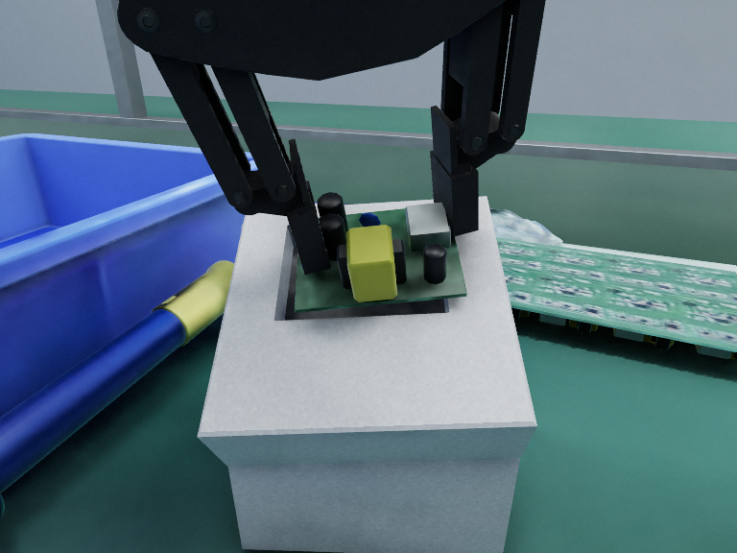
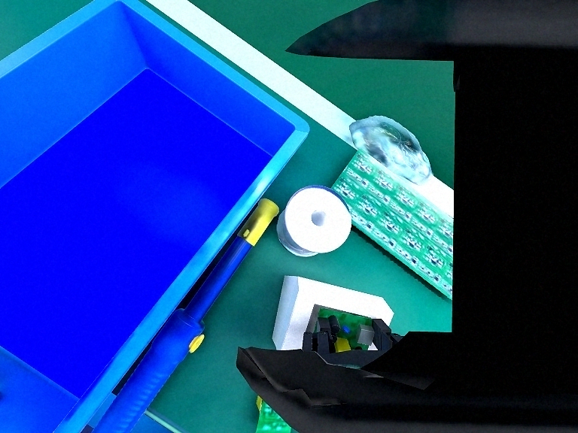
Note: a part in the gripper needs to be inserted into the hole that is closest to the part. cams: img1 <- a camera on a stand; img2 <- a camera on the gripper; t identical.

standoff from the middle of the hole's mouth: 3 mm
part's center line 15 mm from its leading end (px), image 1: (372, 221)

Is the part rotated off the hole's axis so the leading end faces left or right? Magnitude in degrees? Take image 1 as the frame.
right, 1°
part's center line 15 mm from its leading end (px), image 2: (347, 345)
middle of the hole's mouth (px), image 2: (336, 330)
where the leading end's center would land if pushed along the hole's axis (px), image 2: (342, 330)
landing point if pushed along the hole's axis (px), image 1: (377, 261)
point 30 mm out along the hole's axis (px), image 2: (344, 358)

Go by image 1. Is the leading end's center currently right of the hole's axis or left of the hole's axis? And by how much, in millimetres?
right, 5 mm

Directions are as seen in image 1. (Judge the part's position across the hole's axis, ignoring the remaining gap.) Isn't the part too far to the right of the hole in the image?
Yes
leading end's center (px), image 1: (376, 256)

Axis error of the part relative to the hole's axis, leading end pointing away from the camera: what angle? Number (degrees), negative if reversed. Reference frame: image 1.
-1
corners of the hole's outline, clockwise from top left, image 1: (287, 224), (437, 215), (449, 312), (273, 320)
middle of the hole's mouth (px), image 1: (361, 264)
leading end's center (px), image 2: (342, 332)
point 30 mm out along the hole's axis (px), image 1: (350, 191)

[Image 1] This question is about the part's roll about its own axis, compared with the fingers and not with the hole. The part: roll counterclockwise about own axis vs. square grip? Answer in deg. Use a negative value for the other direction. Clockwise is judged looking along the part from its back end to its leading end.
-11

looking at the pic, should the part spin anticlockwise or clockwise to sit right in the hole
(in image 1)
clockwise

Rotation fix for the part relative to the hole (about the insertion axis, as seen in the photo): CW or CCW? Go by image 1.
CW
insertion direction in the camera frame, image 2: [0.00, -0.20, 0.98]

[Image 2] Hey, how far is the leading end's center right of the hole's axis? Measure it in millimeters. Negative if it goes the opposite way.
5

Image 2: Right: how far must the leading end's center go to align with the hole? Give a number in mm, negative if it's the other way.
-5
